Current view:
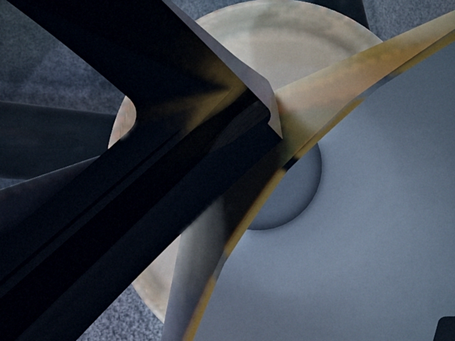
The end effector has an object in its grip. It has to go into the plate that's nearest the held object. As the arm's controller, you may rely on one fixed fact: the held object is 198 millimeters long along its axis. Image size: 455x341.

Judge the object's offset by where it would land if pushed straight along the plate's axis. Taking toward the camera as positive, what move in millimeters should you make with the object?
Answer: -20.6 mm
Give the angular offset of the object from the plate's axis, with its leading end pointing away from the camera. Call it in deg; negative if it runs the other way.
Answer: 6.3
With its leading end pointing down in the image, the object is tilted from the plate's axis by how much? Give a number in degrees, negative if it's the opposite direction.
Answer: -7.5
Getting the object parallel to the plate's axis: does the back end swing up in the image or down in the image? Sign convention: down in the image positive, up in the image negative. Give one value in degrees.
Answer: -7.5
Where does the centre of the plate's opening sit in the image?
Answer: (288, 182)
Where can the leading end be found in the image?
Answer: (259, 168)
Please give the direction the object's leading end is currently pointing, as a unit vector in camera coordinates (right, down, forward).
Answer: [-0.06, -0.12, 0.99]
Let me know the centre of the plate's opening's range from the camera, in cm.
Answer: 21.7 cm
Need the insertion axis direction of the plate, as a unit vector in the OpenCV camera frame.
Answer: [-0.18, 0.00, 0.98]
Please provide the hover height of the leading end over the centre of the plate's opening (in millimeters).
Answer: 14.2 mm
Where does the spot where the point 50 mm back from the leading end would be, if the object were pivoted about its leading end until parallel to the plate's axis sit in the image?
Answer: (293, 167)
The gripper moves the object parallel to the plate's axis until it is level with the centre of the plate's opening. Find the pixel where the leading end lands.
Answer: (252, 168)
